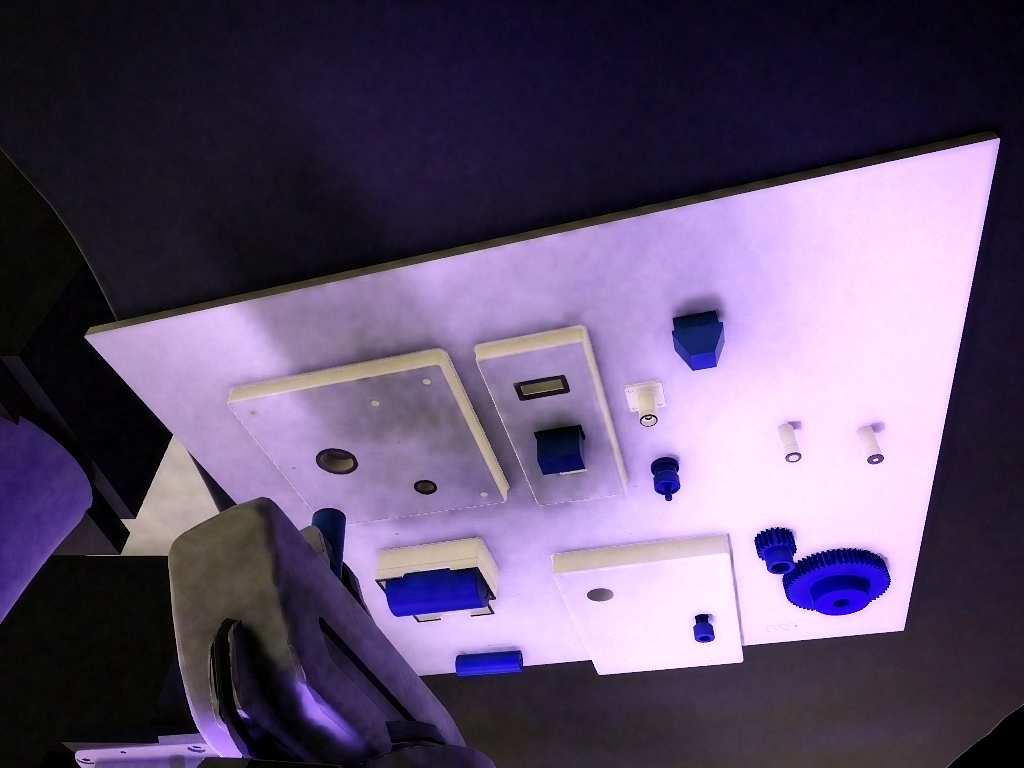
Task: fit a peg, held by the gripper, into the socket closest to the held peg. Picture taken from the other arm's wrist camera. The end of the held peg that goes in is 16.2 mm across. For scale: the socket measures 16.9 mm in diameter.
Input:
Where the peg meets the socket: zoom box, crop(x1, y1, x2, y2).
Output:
crop(290, 450, 420, 580)
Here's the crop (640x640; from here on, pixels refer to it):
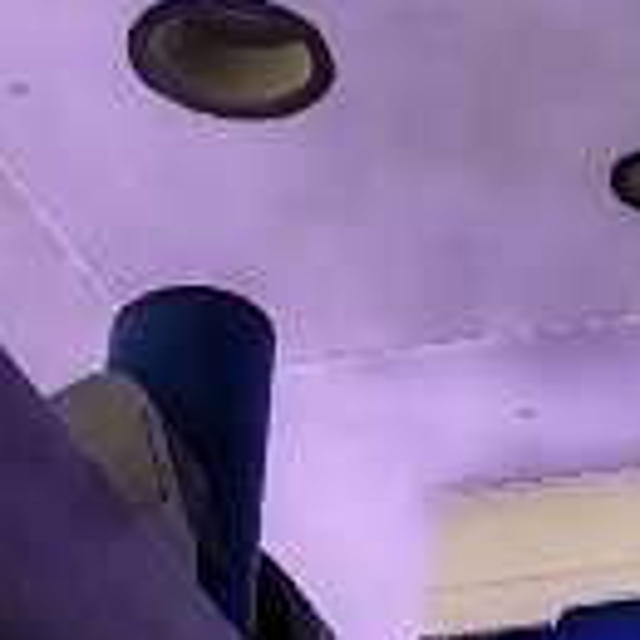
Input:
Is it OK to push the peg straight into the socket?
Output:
No. Tilt the peg's back end 6° to the left and 5° away from the viewer, pivoting on its leading end. Move the peg 2.7 mm to the left and 1.3 mm away from the viewer. Then push it straight in.
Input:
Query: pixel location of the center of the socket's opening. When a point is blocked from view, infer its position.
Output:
(230, 58)
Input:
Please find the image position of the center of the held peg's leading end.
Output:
(193, 332)
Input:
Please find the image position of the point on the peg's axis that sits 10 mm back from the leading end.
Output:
(184, 415)
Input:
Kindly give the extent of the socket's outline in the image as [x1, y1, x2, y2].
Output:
[150, 7, 311, 107]
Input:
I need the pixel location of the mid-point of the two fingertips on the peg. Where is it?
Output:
(145, 517)
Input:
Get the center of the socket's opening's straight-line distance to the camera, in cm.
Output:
40.5 cm
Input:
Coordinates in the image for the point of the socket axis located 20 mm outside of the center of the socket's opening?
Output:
(193, 212)
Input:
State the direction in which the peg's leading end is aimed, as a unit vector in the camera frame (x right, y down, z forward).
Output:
[-0.09, -0.68, 0.73]
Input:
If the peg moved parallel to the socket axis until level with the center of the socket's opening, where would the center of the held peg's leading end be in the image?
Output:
(257, 56)
